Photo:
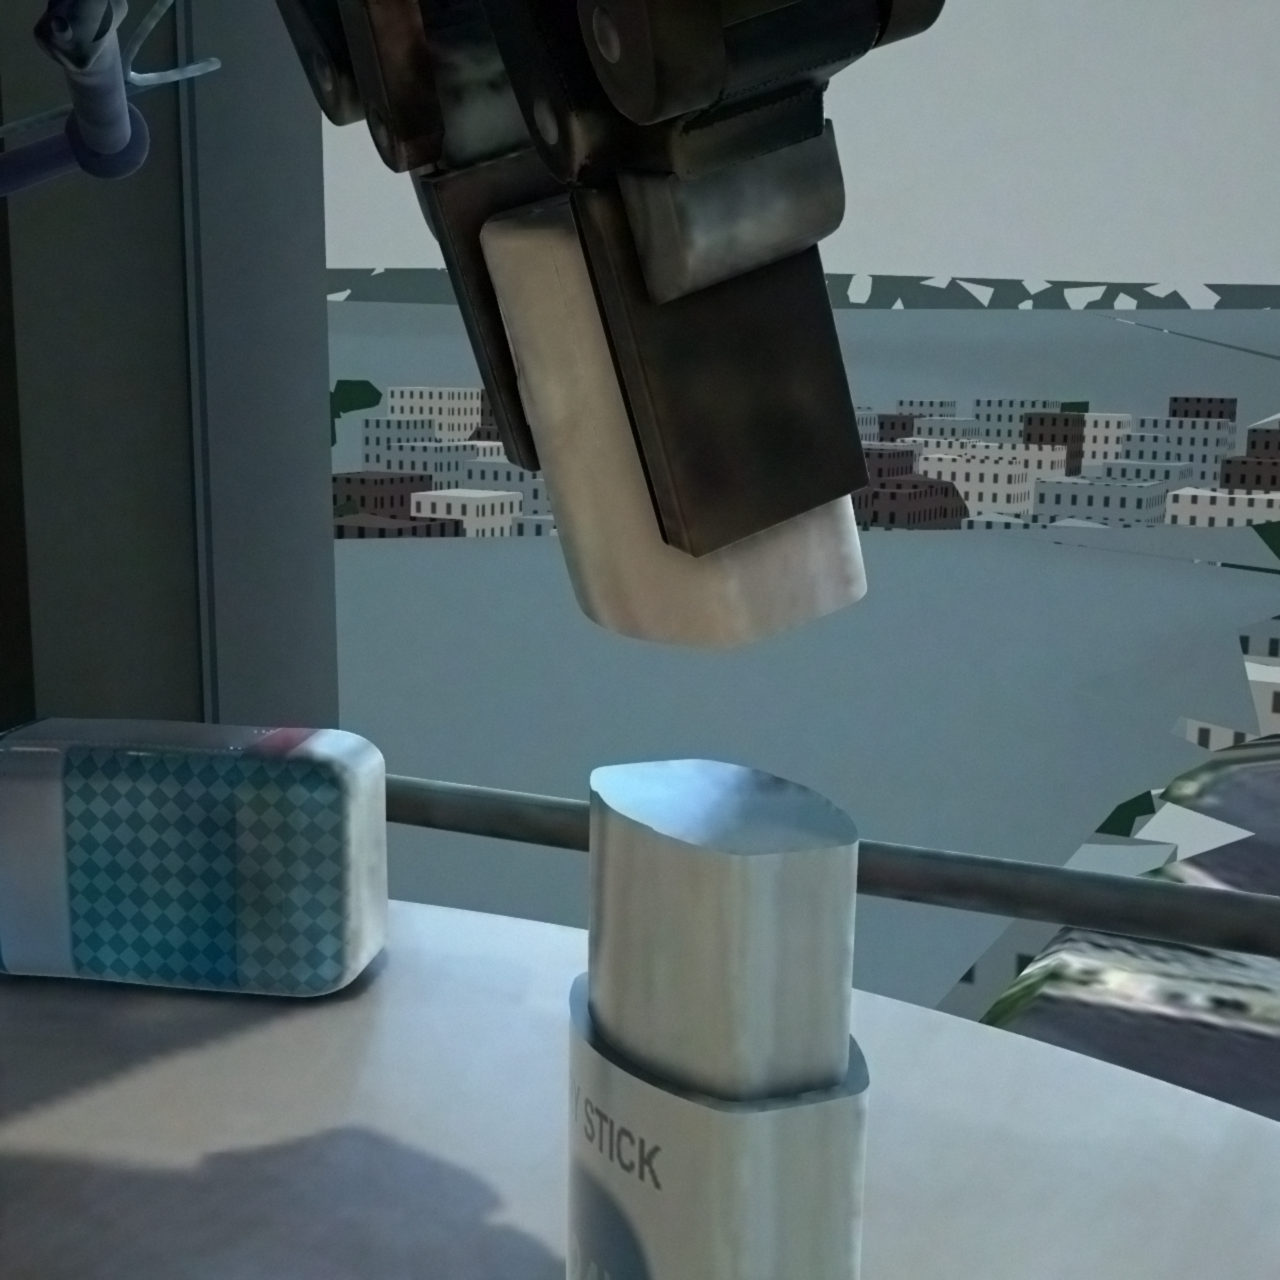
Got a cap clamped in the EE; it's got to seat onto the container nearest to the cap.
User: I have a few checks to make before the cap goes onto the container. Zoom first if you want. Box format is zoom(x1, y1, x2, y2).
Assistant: zoom(480, 440, 990, 950)
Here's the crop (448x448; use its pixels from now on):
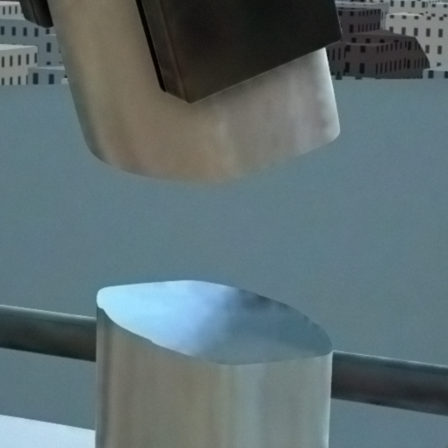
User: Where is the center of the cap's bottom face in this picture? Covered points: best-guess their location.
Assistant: (204, 124)
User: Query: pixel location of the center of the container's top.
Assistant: (207, 315)
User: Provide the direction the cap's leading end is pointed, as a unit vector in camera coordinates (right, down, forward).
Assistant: [0.23, 0.91, 0.36]
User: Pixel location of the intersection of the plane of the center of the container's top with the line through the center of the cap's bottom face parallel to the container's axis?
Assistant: (200, 297)
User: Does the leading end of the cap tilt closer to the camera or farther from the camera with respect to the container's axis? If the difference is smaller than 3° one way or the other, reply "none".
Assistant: farther
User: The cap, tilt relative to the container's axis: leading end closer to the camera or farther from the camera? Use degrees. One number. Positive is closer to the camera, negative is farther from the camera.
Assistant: -12.9
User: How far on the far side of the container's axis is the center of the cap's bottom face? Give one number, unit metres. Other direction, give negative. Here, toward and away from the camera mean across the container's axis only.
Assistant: +0.0095
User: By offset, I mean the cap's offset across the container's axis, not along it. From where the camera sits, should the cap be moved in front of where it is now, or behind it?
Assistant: in front
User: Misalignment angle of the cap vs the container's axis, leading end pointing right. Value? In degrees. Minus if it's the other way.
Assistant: +13.7
